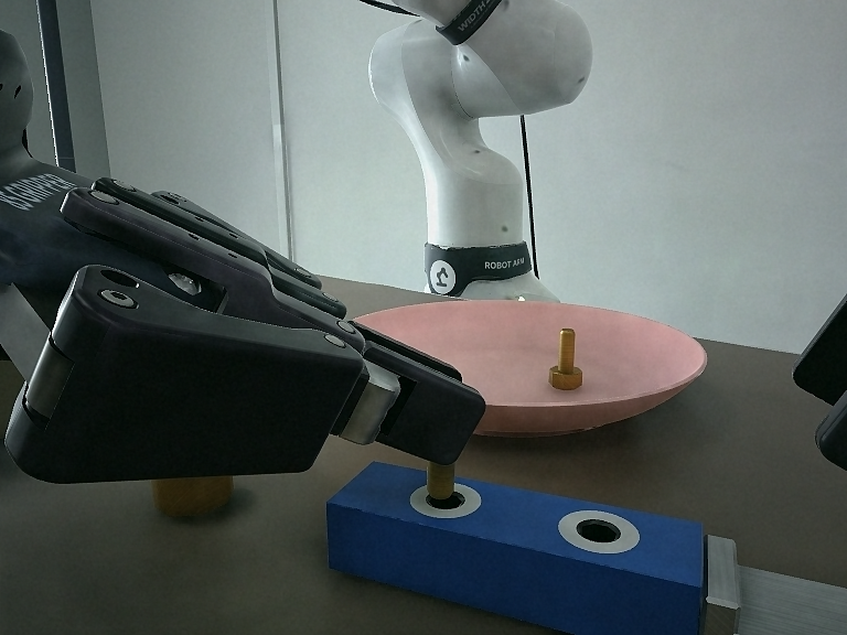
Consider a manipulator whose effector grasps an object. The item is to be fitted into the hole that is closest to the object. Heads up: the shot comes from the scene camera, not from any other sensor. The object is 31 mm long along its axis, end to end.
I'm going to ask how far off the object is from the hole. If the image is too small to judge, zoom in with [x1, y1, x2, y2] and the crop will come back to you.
[370, 420, 490, 540]
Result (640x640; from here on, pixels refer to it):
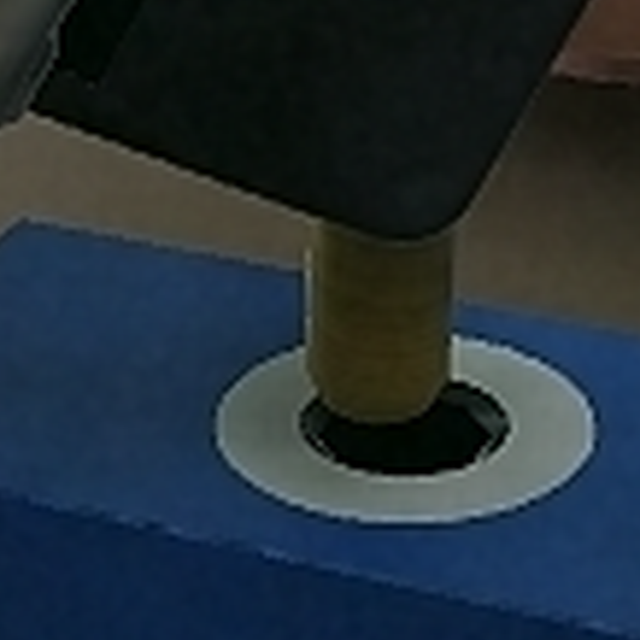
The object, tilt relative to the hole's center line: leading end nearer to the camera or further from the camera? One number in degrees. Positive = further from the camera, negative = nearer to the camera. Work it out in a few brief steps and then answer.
Leading end at (376, 395)
10 mm back along its center line: (382, 234)
If it were straight, that would be at (375, 228)
The difference has a component of 5.7 px nearer to the camera
At about 8.24 px/mm, that's 5.7 / 8.24 = 0.7 mm
Its rear end leans asin(0.7 / 10) = 4° that way, so its leading end points further from the camera
So: 4
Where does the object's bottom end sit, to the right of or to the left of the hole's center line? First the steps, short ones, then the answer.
Leading end at (376, 395), hole at (405, 422)
Gap along the axis ≈ 2.0 mm
Pushed straight in, it lands at (376, 429)
Its miss has a component of 29.1 px to the left
Scale that way ≈ 18.1 px/mm
Offset = 29.1 / 18.1 = 1.6 mm
So: left
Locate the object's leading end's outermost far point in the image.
(376, 358)
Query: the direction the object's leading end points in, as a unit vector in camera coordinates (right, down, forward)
[-0.03, 0.96, 0.29]
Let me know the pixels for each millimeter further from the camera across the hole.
9.1
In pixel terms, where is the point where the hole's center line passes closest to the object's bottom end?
(405, 389)
